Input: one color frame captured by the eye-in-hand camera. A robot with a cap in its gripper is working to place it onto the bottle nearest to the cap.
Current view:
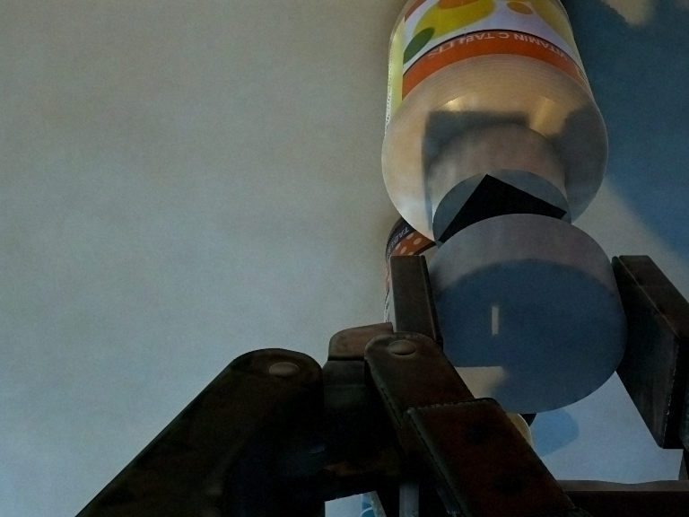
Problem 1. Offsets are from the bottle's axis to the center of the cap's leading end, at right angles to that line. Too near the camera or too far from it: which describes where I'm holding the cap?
Too far from it.
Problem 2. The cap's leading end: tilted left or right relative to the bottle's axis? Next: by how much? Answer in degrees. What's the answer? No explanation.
right, 1°
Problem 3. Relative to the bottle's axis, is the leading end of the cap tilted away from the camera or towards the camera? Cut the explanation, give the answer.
away
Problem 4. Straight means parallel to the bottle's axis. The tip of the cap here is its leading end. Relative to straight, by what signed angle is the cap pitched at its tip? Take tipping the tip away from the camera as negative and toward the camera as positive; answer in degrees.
-4°
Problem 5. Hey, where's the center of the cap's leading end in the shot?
x=517, y=293
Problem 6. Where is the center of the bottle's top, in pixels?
x=501, y=226
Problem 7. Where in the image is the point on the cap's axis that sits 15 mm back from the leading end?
x=521, y=341
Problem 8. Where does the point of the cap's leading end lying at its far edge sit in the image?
x=525, y=363
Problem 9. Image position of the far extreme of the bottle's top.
x=508, y=278
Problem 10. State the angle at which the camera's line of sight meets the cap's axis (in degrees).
38°
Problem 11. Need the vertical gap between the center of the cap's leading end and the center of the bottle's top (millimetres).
21 mm
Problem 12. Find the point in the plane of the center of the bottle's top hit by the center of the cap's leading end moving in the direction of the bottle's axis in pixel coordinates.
x=508, y=232
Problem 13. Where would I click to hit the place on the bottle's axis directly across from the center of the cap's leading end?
x=508, y=288
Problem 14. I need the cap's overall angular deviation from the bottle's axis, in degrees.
4°
